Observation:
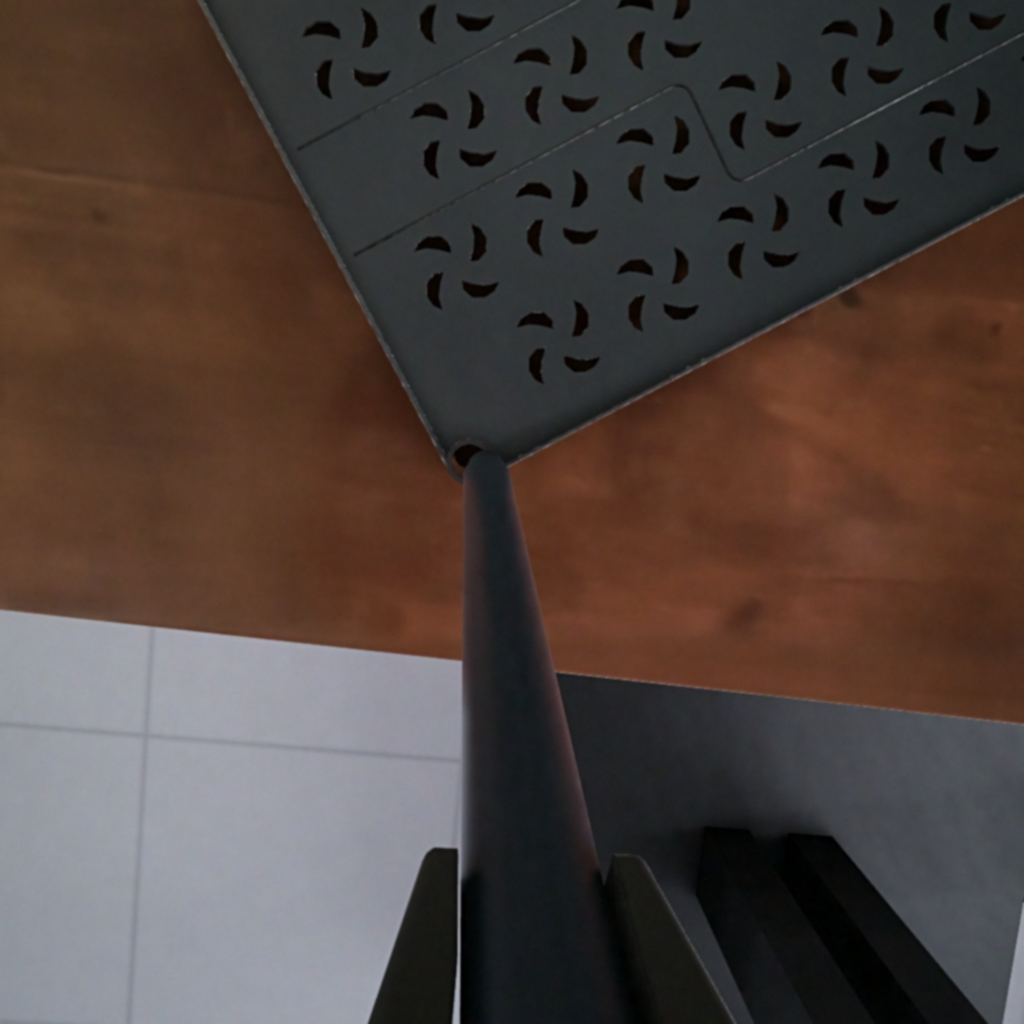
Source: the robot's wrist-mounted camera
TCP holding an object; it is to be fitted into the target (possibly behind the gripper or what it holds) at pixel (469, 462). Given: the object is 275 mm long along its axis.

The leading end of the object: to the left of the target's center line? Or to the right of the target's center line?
right

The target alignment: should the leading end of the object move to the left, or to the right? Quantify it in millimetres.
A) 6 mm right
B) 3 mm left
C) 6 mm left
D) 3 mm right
C

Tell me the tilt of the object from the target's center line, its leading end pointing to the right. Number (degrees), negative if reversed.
0

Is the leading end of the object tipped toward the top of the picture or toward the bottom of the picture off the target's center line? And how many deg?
up, 7 deg

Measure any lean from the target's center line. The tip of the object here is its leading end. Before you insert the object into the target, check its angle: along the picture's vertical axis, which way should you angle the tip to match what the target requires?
Down

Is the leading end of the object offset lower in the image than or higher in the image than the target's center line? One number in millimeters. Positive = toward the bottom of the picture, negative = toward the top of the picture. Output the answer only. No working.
2

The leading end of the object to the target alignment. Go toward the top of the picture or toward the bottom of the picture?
up

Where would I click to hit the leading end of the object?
(485, 467)

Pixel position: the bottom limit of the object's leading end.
(485, 484)

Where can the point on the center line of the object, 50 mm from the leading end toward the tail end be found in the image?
(489, 500)

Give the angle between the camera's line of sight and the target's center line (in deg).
4 deg

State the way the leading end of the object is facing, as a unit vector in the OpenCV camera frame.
[-0.05, -0.24, 0.97]

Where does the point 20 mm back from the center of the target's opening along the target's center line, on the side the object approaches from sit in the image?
(469, 466)

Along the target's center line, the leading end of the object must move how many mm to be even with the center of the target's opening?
Hard to tell from nearly end-on: about 0 to 10 mm. A look from the side would help.

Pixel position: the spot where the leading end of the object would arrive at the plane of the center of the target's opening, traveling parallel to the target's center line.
(485, 467)
